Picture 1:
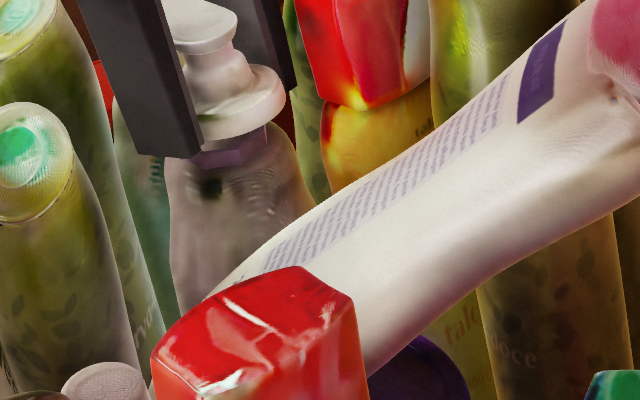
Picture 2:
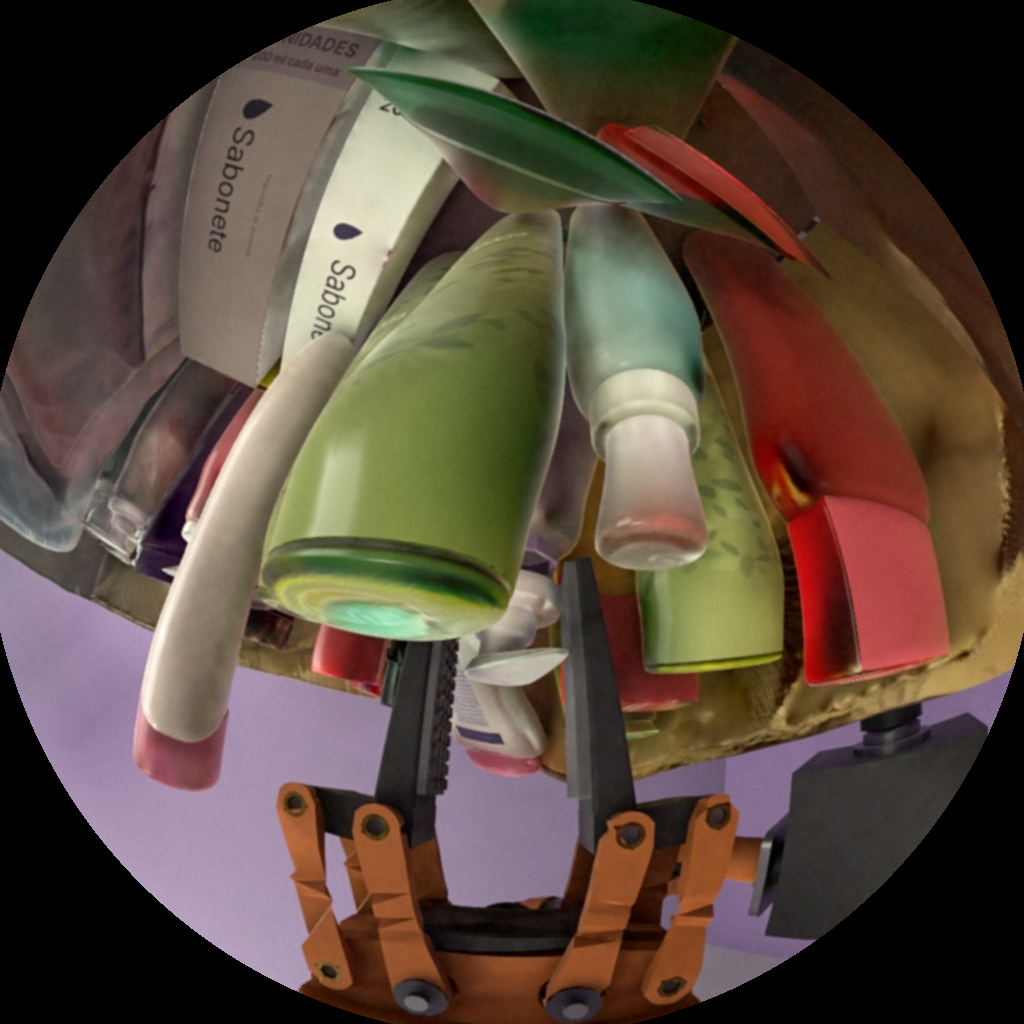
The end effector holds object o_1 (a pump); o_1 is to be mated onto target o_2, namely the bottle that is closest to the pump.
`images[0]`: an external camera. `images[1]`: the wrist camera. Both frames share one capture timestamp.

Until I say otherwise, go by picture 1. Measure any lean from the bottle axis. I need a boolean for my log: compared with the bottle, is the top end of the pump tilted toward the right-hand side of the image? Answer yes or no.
no
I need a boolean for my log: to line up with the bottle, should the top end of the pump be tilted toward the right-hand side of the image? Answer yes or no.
yes
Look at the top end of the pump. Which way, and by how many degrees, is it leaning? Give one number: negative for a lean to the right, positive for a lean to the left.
+6°
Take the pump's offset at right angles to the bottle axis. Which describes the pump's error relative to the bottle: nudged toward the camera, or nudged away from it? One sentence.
It's nudged toward the camera.
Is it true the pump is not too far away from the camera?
Yes
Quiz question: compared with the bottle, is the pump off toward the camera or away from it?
Toward it
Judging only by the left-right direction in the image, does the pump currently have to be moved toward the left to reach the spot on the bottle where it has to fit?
Yes
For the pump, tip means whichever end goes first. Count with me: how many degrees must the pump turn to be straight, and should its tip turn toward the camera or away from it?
6 degrees, away from the camera.
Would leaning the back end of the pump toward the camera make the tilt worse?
No
